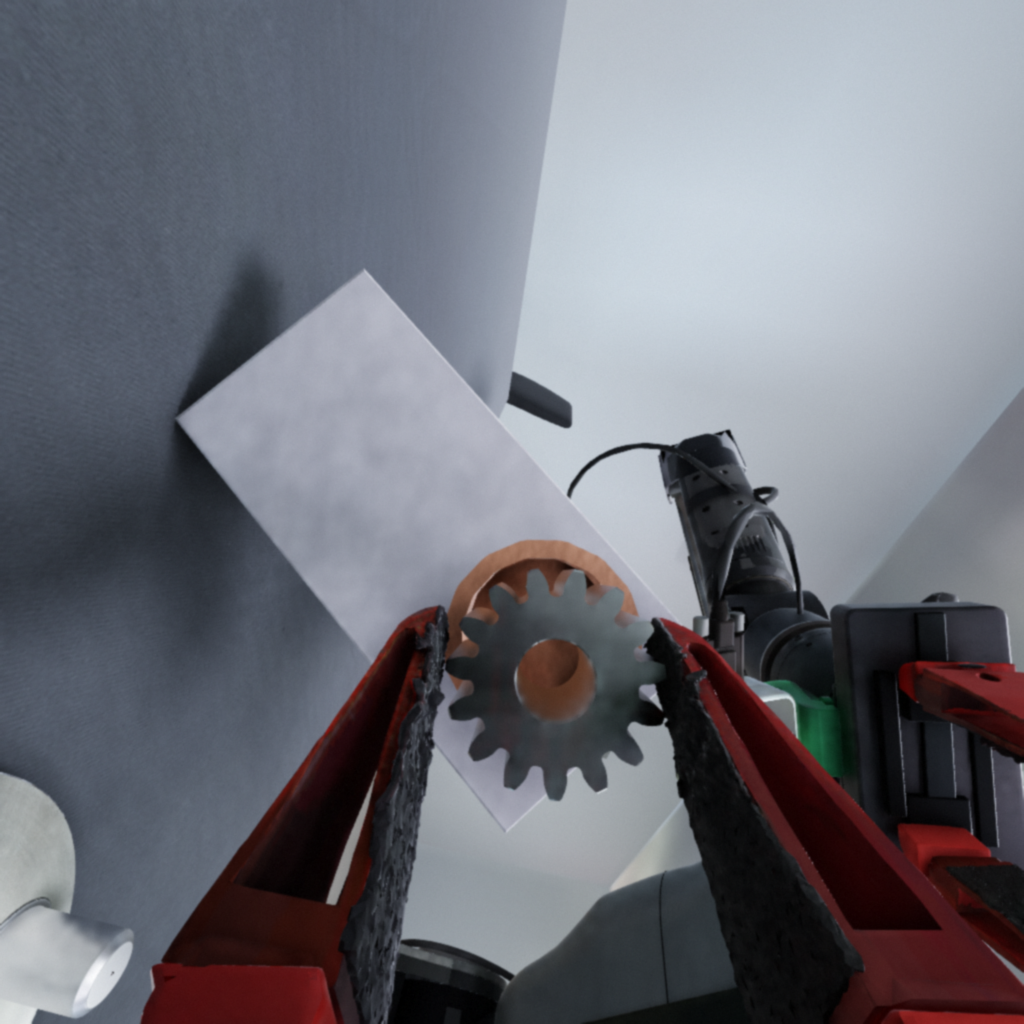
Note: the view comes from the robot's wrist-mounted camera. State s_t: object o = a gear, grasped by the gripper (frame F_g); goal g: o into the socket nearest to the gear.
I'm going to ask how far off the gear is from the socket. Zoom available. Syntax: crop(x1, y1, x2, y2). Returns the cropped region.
crop(360, 500, 720, 860)
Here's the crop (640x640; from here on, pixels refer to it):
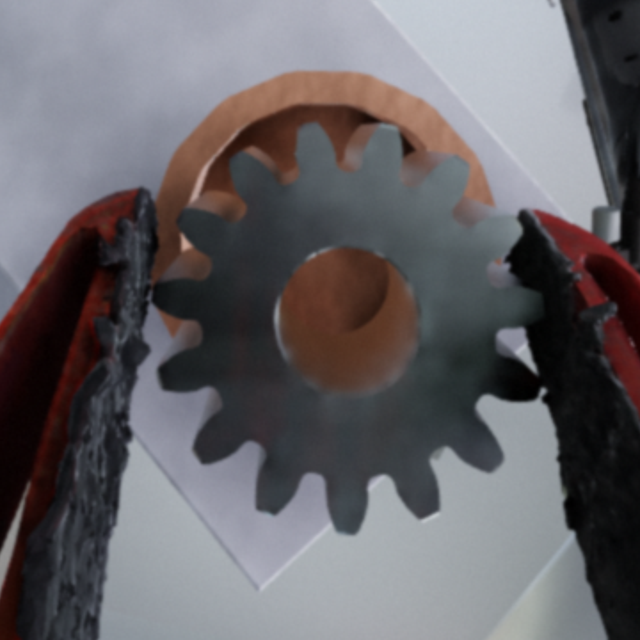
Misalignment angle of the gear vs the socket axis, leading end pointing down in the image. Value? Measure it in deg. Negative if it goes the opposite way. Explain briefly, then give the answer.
Leading end at (334, 276)
20 mm back along its center line: (344, 309)
If it were straight, that would be at (346, 314)
The difference has a component of 4.8 px up in the image
At about 9.16 px/mm, that's 4.8 / 9.16 = 0.5 mm
Its back end leans asin(0.5 / 20) = 1° that way, so its leading end points down in the image
=> 1
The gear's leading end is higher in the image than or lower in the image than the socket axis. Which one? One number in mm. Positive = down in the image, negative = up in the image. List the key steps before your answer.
Leading end at (334, 276), socket at (324, 247)
Gap along the axis ≈ 10.1 mm
Pushed straight in, it lands at (329, 262)
Its miss has a component of 15.6 px down in the image
Scale that way ≈ 6.78 px/mm
Offset = 15.6 / 6.78 = 2.3 mm
=> 2.3
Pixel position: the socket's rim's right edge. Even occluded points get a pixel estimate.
(470, 247)
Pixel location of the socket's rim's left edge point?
(180, 246)
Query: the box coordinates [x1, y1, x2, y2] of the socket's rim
[181, 103, 468, 395]
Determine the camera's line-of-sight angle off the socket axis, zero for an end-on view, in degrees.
10
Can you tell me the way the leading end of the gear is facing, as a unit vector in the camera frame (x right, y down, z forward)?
[0.02, 0.14, 0.99]
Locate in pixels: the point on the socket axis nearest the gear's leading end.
(328, 259)
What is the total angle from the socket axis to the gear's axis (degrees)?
2
